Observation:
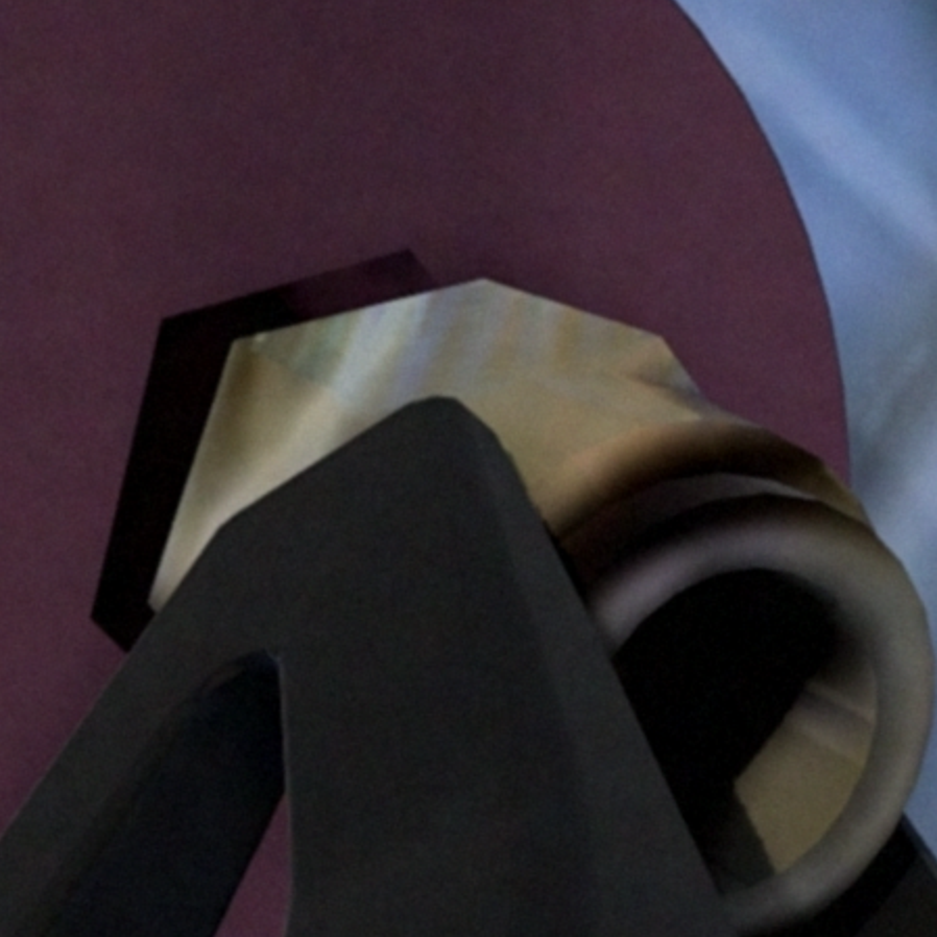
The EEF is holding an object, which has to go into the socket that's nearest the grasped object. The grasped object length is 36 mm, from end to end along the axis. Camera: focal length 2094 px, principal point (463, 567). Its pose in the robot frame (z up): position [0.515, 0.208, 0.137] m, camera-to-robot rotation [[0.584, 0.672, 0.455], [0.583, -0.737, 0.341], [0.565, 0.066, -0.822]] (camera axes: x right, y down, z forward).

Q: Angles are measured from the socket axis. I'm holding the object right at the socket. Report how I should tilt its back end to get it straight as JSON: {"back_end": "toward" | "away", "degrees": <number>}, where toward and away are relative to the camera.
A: {"back_end": "away", "degrees": 7}

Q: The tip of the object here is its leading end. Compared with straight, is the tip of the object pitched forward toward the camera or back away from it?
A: The tip is pitched back away from the camera.

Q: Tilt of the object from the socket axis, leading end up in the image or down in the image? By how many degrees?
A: 12° up

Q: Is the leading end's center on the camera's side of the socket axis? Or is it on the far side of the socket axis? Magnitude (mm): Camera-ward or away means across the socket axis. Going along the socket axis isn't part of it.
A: 0.2 mm to the camera's side

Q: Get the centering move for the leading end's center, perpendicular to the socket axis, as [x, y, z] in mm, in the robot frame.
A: [0.2, 0.1, 0.0]

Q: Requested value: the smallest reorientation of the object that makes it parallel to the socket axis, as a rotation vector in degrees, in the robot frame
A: [-14, -2, 0]

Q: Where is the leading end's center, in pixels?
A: (397, 530)

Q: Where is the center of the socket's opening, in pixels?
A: (345, 525)

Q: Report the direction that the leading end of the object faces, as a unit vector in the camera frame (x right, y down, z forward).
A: [-0.43, -0.26, 0.87]

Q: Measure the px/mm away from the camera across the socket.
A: 14.4

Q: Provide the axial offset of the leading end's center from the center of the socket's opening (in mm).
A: 6.0

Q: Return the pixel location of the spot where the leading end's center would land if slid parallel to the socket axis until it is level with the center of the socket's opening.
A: (342, 525)

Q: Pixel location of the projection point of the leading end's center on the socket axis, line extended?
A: (400, 530)

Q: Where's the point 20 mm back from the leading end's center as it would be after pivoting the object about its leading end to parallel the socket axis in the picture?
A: (616, 551)
